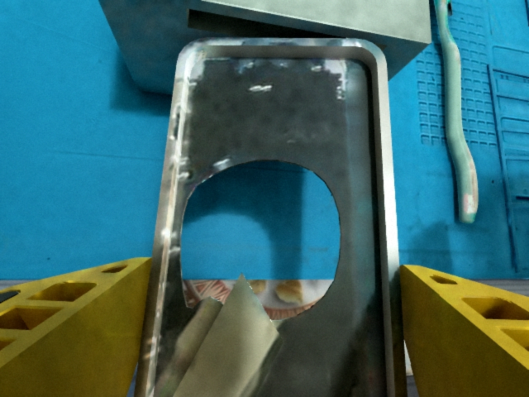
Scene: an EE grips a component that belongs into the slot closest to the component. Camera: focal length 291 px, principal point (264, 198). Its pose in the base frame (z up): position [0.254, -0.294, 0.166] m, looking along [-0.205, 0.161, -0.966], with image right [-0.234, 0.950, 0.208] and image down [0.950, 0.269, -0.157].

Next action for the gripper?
Tilt the component's rear end 4° away from the camera, pivoting on its leading end. Twist it 14° clockwise, as seen from its rear end. Move the component 3.7 mm right. Then guide it straight in.

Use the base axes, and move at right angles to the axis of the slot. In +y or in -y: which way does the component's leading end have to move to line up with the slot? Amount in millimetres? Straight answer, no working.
+y, 3.6 mm

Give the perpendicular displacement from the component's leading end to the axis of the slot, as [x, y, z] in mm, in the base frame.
[-0.7, 3.6, 0.8]

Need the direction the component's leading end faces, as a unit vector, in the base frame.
[-0.98, -0.18, -0.06]

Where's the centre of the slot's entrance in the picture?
(290, 36)

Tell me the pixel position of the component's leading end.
(280, 45)

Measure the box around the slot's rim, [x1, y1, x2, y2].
[186, 8, 387, 59]

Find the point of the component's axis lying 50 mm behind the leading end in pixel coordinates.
(276, 163)

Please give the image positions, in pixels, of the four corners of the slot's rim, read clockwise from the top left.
(186, 8), (387, 45), (374, 59), (187, 27)

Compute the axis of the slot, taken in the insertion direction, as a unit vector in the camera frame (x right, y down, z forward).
[0.04, -0.99, 0.17]

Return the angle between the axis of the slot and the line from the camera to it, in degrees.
51°

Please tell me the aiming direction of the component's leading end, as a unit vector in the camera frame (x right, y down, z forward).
[0.04, -0.97, 0.23]

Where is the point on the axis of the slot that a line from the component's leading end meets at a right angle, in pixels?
(290, 45)

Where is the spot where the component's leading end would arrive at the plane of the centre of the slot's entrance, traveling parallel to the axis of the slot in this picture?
(281, 36)

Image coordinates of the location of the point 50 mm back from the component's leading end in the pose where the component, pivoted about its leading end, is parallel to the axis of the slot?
(277, 166)
